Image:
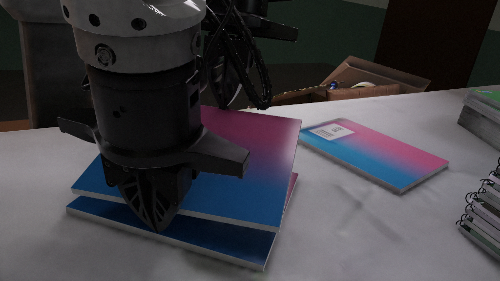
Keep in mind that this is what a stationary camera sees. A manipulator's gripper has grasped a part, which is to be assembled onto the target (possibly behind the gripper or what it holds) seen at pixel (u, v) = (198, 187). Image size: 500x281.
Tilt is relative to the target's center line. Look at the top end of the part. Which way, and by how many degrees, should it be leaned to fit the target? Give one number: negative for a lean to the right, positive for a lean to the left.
-7°

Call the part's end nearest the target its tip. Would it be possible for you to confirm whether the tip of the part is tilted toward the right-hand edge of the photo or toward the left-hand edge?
It is tilted toward the right-hand edge.

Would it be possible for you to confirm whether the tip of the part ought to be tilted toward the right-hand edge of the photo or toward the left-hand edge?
It ought to be tilted toward the left-hand edge.

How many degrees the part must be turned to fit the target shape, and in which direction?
5° clockwise

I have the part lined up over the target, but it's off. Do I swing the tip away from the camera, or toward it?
Toward the camera.

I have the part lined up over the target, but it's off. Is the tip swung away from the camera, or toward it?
Away from the camera.
